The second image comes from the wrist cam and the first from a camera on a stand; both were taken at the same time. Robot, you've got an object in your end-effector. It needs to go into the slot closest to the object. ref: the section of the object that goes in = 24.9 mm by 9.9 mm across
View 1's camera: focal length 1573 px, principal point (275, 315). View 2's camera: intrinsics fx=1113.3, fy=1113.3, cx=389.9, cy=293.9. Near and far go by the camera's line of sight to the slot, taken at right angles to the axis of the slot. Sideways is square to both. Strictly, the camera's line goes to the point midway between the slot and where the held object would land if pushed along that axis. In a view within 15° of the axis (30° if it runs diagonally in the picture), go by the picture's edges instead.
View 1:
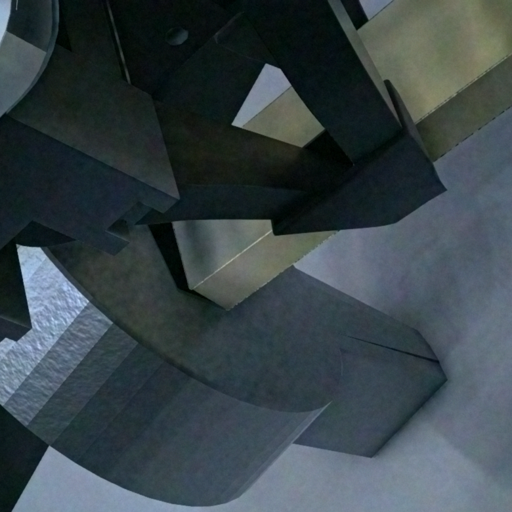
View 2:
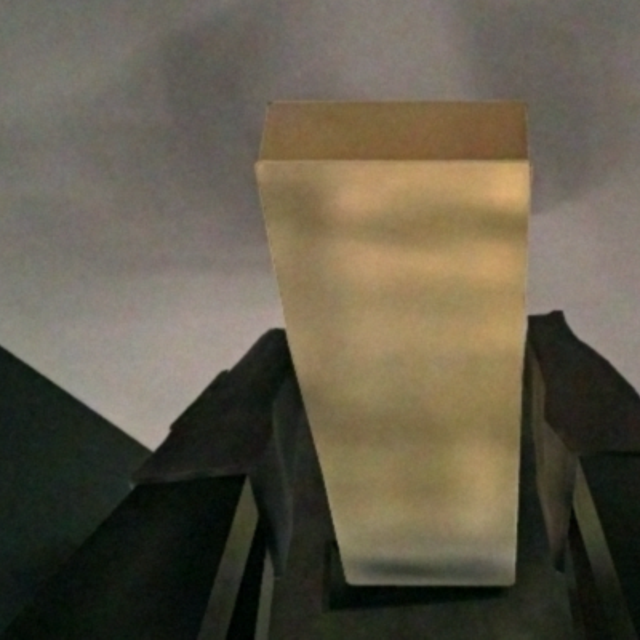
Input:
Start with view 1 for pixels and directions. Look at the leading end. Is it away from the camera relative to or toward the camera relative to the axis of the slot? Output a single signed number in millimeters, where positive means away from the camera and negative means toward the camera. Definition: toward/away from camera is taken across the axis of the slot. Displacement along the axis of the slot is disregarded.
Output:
-2
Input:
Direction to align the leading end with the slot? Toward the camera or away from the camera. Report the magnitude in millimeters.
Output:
Away, 2 mm
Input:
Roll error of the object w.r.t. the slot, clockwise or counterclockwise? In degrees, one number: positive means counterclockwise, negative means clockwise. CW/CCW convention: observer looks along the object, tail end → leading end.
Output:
-1
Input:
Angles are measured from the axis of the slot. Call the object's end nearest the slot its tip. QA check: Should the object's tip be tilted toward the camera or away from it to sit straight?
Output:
The tip should be tilted 2° toward the camera.
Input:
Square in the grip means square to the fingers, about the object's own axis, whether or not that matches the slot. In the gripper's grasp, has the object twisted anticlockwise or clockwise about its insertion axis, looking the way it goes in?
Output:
Clockwise
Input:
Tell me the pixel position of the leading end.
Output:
(193, 250)
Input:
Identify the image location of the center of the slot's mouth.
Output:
(178, 249)
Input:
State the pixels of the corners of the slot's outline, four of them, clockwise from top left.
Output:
(133, 195), (178, 214), (224, 306), (178, 288)
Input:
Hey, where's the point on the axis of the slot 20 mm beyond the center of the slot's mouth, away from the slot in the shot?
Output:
(246, 168)
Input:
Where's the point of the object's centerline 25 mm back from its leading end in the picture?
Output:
(300, 169)
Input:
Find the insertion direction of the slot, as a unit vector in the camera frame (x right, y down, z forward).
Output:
[-0.62, 0.69, 0.38]
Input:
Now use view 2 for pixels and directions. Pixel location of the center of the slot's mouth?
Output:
(413, 567)
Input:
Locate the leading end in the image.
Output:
(431, 557)
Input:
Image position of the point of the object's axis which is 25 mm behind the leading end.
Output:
(423, 455)
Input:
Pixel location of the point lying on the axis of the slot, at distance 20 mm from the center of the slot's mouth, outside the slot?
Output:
(383, 508)
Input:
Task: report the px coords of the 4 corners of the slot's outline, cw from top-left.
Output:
(331, 541), (496, 525), (501, 594), (328, 610)
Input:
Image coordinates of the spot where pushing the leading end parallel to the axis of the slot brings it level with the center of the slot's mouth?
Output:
(434, 564)
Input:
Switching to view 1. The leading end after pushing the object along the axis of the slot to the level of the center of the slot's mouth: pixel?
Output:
(184, 261)
